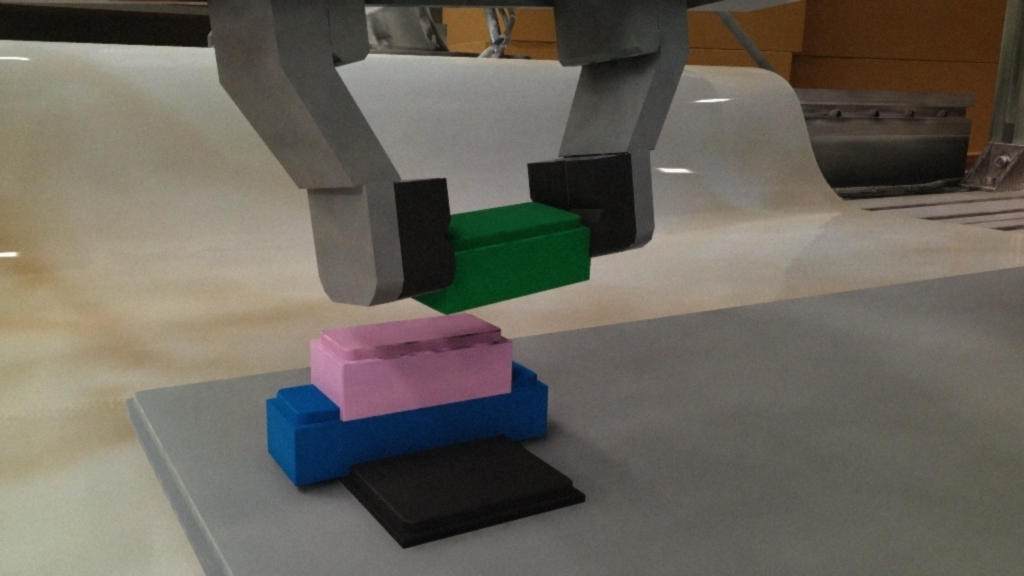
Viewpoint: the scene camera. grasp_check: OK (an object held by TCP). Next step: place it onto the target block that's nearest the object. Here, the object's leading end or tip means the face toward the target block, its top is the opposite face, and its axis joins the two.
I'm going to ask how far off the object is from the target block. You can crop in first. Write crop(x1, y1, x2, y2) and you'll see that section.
crop(220, 0, 760, 540)
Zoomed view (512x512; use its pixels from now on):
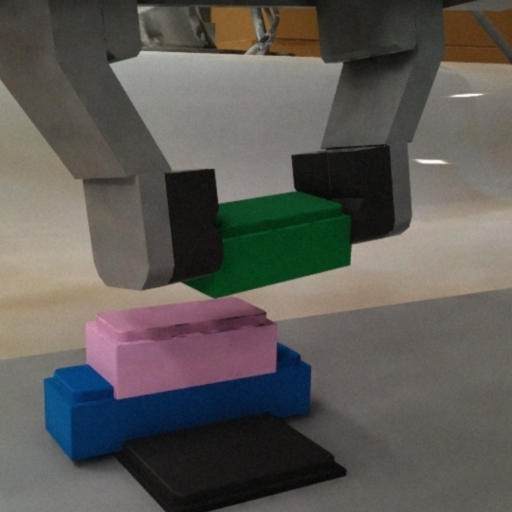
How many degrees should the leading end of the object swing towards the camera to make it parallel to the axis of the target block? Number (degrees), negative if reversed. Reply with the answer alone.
5.9
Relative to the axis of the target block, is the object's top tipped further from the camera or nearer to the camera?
nearer
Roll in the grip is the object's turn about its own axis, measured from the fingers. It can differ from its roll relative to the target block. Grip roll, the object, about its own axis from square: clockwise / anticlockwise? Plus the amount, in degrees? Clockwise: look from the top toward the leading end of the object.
anticlockwise, 1.1°
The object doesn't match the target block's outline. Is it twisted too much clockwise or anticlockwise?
anticlockwise
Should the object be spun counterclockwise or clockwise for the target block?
Clockwise
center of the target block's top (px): [182, 312]
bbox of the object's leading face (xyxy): [161, 244, 351, 298]
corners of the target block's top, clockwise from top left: [91, 312], [235, 295], [270, 312], [118, 332]
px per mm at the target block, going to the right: 5.4
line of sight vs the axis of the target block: 74.5°
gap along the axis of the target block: 9 mm
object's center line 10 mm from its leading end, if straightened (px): [259, 215]
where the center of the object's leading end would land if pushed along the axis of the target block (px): [257, 313]
